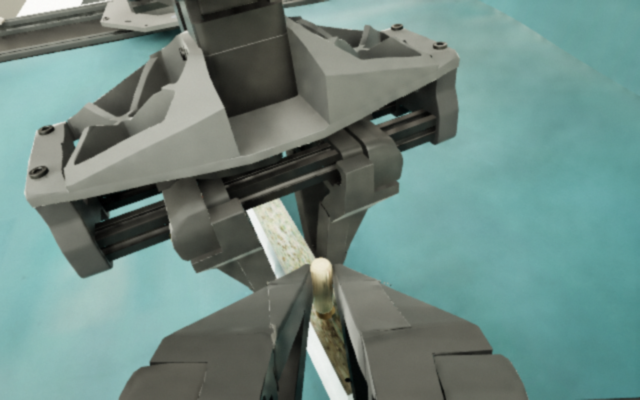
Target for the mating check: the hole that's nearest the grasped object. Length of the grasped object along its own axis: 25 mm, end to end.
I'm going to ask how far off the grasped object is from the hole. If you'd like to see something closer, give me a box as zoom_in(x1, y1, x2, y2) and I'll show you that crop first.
zoom_in(290, 250, 400, 360)
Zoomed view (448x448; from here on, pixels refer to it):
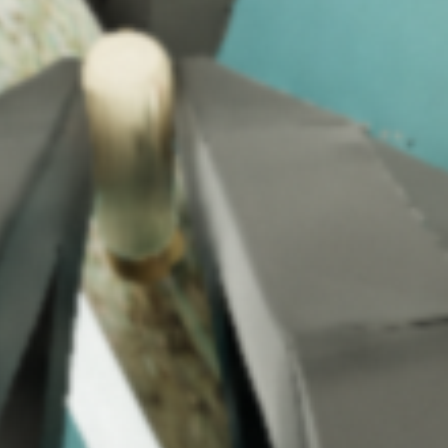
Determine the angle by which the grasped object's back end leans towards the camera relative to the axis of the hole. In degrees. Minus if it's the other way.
-4
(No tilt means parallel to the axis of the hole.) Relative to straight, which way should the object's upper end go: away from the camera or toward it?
Its upper end should go toward the camera.
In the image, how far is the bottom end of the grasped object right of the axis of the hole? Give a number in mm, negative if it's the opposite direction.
-1
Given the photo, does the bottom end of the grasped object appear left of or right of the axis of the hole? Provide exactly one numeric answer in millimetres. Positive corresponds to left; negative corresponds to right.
1
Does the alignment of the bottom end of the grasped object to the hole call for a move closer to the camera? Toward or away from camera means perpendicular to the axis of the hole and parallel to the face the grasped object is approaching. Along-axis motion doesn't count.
no
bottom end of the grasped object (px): (136, 235)
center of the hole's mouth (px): (145, 247)
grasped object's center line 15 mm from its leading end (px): (130, 128)
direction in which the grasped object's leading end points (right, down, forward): [0.05, 0.80, 0.60]
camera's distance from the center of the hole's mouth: 18.2 cm
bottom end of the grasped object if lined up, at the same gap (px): (140, 213)
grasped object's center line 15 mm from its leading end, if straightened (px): (120, 139)
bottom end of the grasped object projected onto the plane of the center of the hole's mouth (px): (142, 268)
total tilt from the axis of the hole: 6 degrees
